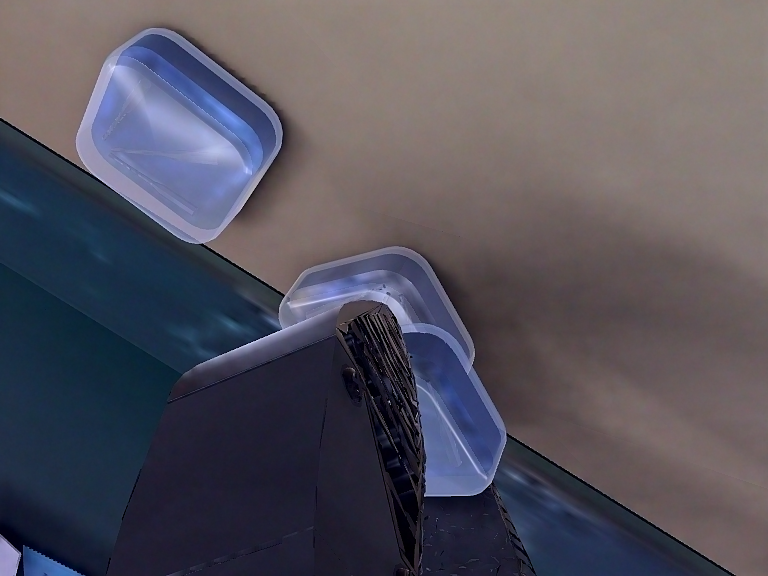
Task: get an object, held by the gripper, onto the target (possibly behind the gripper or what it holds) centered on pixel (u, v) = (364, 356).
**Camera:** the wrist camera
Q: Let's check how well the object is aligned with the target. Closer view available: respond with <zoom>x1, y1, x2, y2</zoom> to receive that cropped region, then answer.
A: <zoom>220, 70, 670, 520</zoom>
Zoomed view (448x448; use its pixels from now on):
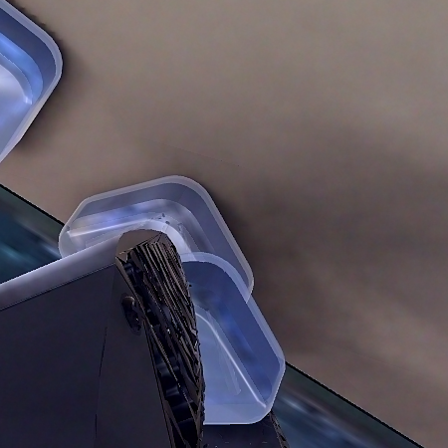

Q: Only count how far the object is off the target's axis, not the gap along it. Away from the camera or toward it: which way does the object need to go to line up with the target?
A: away

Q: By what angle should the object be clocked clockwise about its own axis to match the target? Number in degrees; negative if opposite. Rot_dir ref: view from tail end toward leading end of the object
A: -1

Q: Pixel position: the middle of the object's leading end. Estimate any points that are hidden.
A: [189, 318]

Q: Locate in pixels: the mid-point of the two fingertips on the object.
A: [193, 317]

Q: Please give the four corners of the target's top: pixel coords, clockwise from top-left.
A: [43, 237], [171, 209], [247, 333], [121, 347]

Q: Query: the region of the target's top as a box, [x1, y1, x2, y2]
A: [43, 209, 247, 347]

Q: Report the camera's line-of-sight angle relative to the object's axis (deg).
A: 51 degrees

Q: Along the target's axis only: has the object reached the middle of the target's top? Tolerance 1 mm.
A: no

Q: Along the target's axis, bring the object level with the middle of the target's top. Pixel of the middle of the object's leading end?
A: [199, 298]
